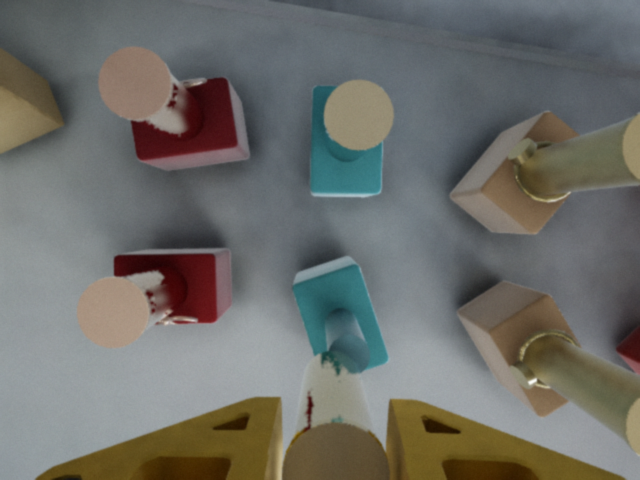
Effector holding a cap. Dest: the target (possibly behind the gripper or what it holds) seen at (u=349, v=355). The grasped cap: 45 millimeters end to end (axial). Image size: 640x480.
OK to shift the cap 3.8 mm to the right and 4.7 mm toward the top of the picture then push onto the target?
Yes. It's already straight, so go ahead.

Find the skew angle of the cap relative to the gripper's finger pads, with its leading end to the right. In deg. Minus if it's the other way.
0
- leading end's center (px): (332, 379)
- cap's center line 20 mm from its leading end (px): (333, 411)
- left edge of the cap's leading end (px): (303, 379)
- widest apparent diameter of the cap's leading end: 58 px
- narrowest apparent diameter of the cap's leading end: 57 px
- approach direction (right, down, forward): [-0.01, -0.03, 1.00]
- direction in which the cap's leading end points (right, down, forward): [0.01, -0.04, 1.00]

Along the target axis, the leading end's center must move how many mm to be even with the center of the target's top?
Unclear when looking along the axis: about 0 to 5 mm. A side view would help.
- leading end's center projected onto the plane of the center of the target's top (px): (331, 377)
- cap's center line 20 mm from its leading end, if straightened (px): (335, 410)
